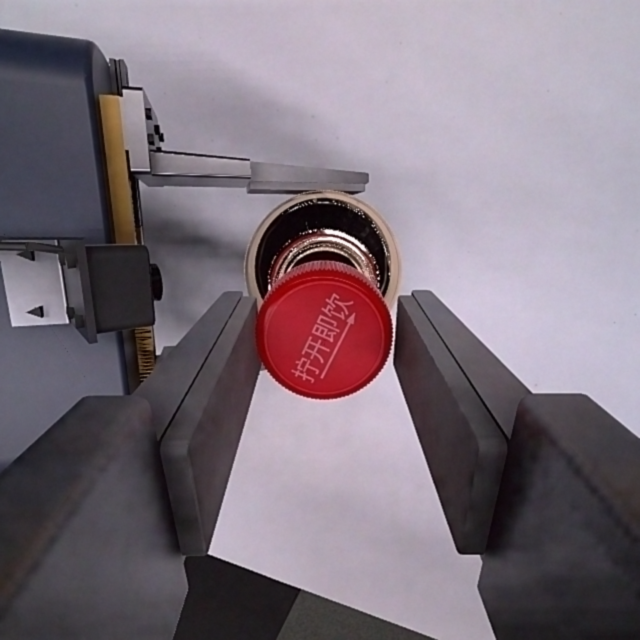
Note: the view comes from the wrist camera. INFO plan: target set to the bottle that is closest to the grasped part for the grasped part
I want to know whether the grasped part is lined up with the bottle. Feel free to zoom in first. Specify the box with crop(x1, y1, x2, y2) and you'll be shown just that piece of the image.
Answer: crop(170, 200, 410, 440)
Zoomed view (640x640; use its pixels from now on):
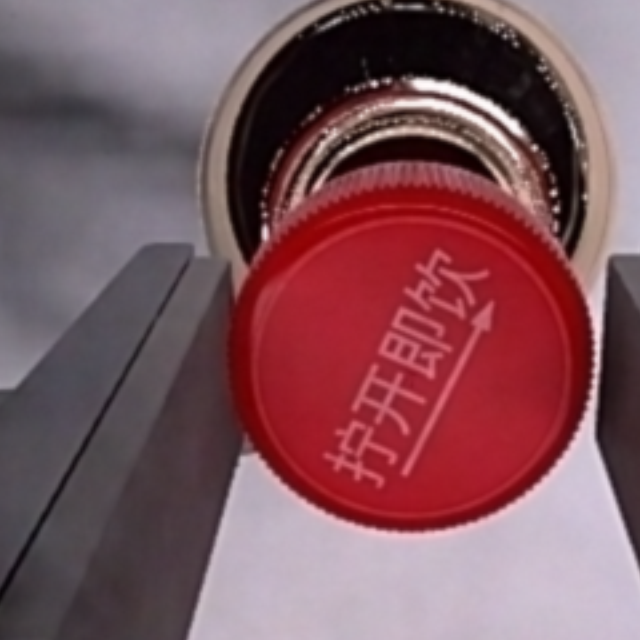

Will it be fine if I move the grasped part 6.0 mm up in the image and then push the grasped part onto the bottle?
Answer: No. Tilt the grasped part's back end 4 deg up in the image, pivoting on its leading end. Then make that move, and push it straight on.
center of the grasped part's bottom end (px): (409, 327)
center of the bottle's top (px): (411, 252)
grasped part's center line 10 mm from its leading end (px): (411, 363)
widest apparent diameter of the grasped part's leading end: 333 px
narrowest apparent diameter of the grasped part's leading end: 317 px
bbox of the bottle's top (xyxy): [278, 116, 546, 381]
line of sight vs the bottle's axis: 8 deg
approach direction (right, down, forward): [0.00, -0.21, 0.98]
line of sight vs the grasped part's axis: 17 deg
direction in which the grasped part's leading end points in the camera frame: [0.00, -0.28, 0.96]
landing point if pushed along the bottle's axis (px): (409, 314)
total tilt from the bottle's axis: 4 deg
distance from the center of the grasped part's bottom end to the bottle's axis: 6.0 mm
